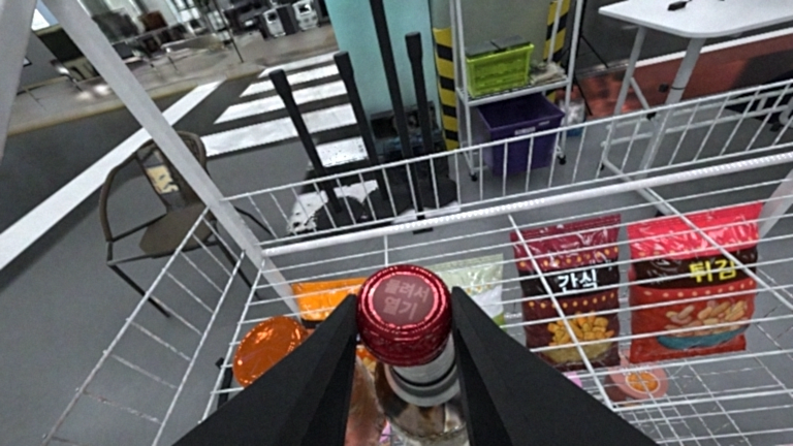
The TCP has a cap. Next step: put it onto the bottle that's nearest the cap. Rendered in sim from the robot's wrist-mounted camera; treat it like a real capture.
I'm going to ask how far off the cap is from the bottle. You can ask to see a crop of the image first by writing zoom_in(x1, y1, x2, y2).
zoom_in(280, 246, 480, 446)
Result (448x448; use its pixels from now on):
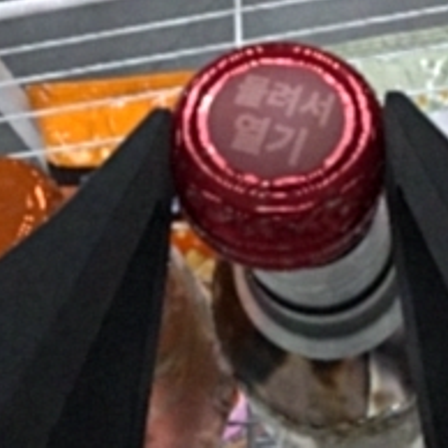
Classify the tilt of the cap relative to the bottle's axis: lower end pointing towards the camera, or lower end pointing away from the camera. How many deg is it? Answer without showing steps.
towards, 2°
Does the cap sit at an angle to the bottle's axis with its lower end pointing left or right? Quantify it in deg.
left, 9°
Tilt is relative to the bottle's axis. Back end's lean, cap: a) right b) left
a
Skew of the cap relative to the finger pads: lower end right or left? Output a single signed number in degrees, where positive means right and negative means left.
1
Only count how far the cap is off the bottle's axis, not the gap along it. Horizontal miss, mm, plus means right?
-3.5 mm
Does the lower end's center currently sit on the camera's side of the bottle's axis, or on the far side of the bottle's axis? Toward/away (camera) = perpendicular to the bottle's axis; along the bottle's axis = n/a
camera's side
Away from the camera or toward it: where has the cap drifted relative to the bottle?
Toward it
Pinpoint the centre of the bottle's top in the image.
(307, 197)
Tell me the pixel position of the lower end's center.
(279, 170)
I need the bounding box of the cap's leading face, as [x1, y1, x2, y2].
[176, 89, 383, 275]
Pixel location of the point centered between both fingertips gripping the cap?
(277, 125)
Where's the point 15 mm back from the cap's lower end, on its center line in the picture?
(276, 119)
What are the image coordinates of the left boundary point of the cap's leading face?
(177, 198)
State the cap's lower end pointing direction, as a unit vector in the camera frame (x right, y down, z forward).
[0.05, 0.78, 0.62]
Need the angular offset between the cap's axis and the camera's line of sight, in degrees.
33°
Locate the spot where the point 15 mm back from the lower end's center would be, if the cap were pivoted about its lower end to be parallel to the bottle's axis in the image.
(262, 126)
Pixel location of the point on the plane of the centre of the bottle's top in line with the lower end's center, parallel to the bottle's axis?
(298, 223)
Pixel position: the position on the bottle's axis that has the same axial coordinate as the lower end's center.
(289, 143)
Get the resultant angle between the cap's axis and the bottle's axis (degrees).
10°
